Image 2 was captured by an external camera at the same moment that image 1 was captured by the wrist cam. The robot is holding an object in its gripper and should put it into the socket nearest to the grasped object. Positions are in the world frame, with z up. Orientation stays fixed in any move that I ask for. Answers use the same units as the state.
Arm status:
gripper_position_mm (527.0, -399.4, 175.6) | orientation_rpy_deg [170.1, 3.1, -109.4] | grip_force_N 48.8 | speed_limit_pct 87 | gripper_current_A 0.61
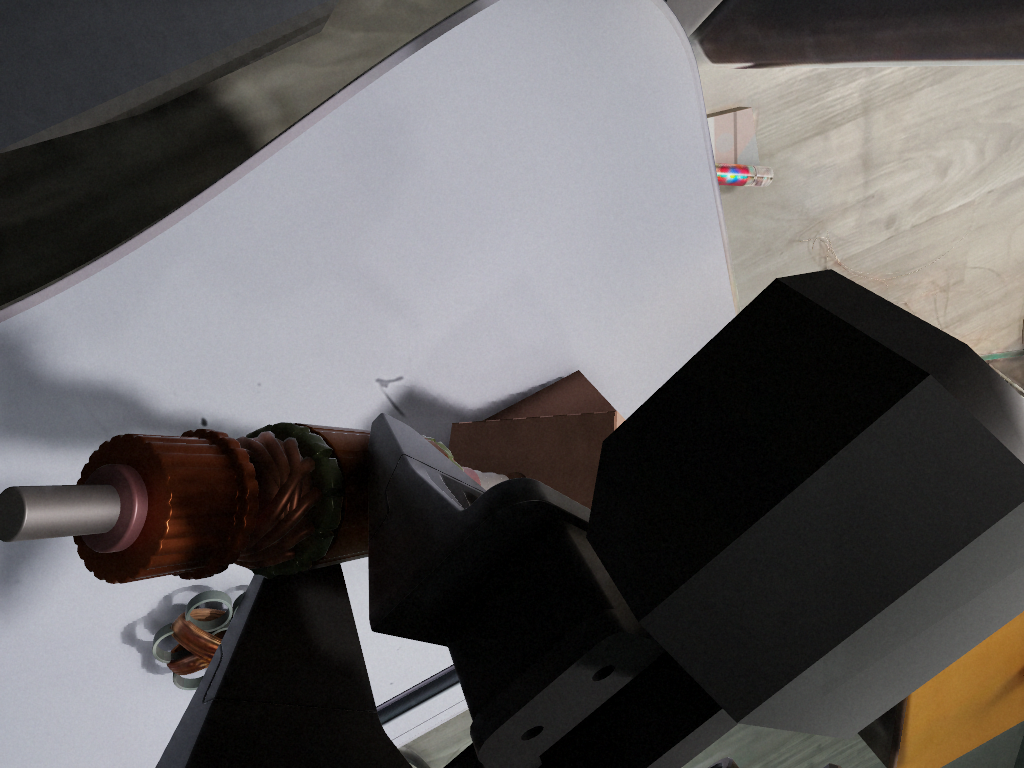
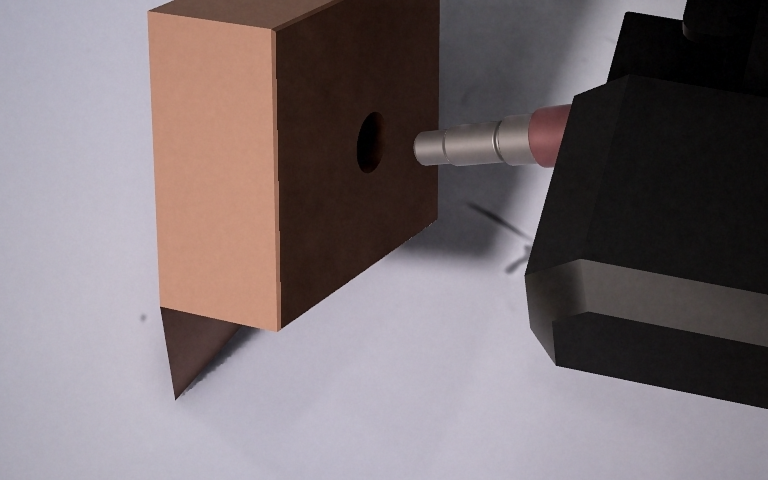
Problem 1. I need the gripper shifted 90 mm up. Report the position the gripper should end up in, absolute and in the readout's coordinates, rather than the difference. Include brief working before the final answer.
Now at (527.0, -399.4, 175.6)
Move by (0.0, 0.0, 90.0)
x: 527.0 + 0.0 = 527.0
y: -399.4 + 0.0 = -399.4
z: 175.6 + 90.0 = 265.6
Answer: (527.0, -399.4, 265.6)
